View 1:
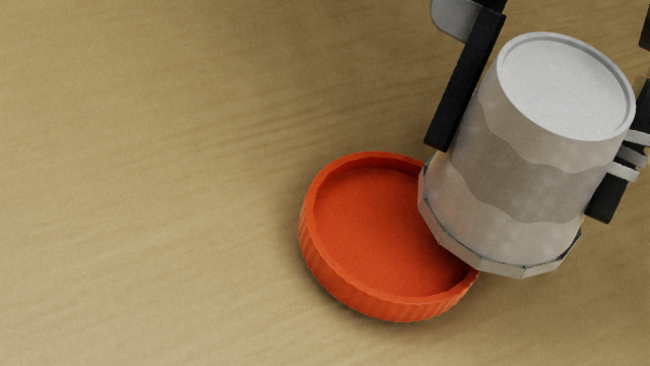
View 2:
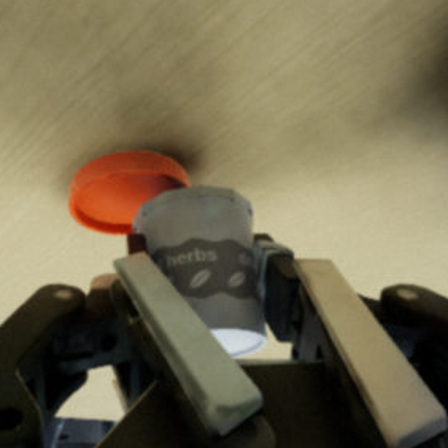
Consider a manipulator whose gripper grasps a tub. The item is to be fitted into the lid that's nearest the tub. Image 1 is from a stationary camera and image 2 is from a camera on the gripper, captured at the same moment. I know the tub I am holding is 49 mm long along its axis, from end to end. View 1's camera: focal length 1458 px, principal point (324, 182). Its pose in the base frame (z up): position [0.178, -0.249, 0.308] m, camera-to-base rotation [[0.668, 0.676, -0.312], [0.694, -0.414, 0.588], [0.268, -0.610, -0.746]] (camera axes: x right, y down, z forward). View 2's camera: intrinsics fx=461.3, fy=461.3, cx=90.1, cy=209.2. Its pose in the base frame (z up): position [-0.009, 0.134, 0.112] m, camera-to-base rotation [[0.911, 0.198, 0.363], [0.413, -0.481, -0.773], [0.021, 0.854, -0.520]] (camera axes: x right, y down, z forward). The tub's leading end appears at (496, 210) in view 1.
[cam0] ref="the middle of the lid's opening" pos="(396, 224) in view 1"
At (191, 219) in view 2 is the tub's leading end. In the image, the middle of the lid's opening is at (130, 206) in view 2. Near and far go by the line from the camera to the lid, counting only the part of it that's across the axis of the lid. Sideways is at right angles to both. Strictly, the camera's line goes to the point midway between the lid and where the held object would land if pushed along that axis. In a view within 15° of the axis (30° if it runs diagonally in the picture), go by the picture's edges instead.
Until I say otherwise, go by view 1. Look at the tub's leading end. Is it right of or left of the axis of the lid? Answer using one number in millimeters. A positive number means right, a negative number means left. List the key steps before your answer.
Leading end at (496, 210), lid at (396, 224)
Gap along the axis ≈ 12.2 mm
Pushed straight in, it lands at (480, 236)
Its miss has a component of 79.1 px right
Scale that way ≈ 3.68 px/mm
Offset = 79.1 / 3.68 = 21.5 mm
Final answer: 21.5

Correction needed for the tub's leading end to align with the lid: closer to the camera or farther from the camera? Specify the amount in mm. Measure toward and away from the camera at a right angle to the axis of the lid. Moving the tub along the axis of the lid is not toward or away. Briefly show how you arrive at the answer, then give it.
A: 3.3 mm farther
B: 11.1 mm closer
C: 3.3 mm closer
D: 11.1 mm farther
View 1: leading end at (496, 210), lid at (396, 224)
View 2: leading end at (191, 219), lid at (130, 206)
Let g be the gap along the axis, d the offset away from view 1's camera, and s the offset to the right in view 1
s ≈ 21.5 mm
In view 1 it looks 15.8 mm out along the axis: 0.66 g + 0.75 d - 0.03 s = 15.8
In view 2 it looks 6.7 mm out along the axis: 0.85 g - 0.51 d + 0.09 s = 6.7
Solving: g = 12.3 mm, d = 11.1 mm
Final answer: B

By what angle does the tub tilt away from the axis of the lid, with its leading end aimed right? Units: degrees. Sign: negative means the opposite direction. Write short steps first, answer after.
Leading end at (496, 210)
30 mm back along its center line: (537, 136)
If it were straight, that would be at (538, 139)
The difference has a component of 2.1 px left
At about 3.97 px/mm, that's 2.1 / 3.97 = 0.5 mm
Its rear end leans asin(0.5 / 30) = 1° that way, so its leading end points right
Final answer: 1

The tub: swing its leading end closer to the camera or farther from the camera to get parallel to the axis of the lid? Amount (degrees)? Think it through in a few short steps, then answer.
Leading end at (496, 210)
30 mm back along its center line: (537, 136)
If it were straight, that would be at (538, 139)
The difference has a component of 2.0 px farther from the camera
At about 2.7 px/mm, that's 2.0 / 2.7 = 0.7 mm
Its rear end leans asin(0.7 / 30) = 1° that way, so its leading end points closer to the camera
Final answer: farther, 1°
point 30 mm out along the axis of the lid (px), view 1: (432, 155)
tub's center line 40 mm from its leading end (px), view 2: (205, 319)
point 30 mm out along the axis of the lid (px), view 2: (135, 273)
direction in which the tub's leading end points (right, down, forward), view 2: [0.00, -0.84, 0.54]
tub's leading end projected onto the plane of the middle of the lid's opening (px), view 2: (187, 192)
